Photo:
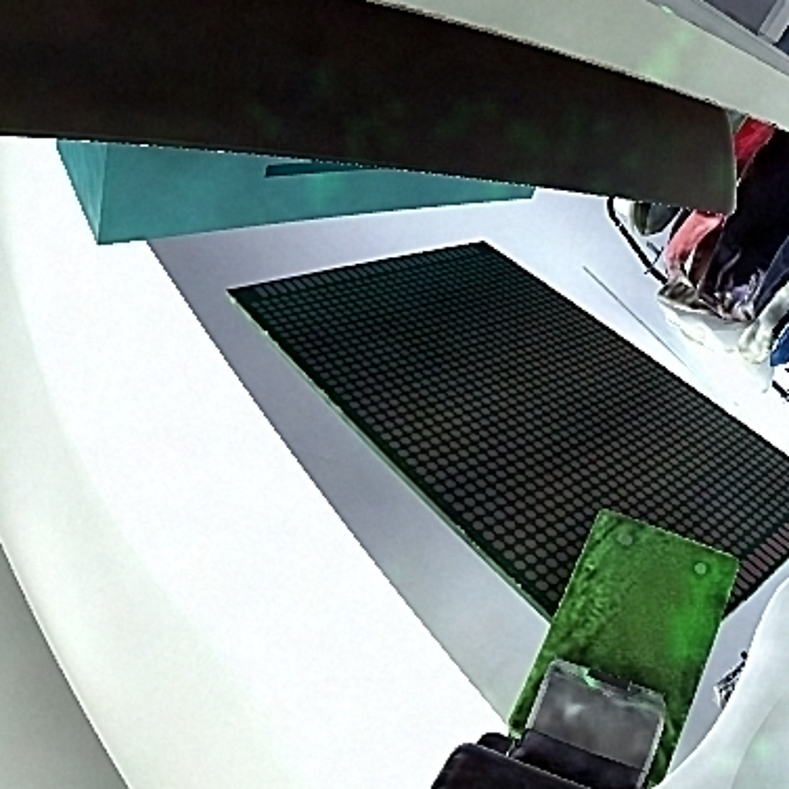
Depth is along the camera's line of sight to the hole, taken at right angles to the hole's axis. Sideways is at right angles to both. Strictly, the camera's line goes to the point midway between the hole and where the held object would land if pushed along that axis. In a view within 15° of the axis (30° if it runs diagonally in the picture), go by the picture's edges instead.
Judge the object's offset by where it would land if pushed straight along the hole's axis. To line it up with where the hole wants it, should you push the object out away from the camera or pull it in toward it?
Push out
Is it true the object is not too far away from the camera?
Yes
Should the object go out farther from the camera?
Yes
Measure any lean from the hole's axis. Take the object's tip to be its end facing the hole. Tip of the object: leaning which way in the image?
Left
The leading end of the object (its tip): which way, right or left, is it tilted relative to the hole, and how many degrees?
Left, 10°
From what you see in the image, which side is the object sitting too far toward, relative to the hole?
The left
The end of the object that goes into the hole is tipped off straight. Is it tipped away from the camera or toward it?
away
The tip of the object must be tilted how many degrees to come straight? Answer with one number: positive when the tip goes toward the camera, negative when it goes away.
+5°
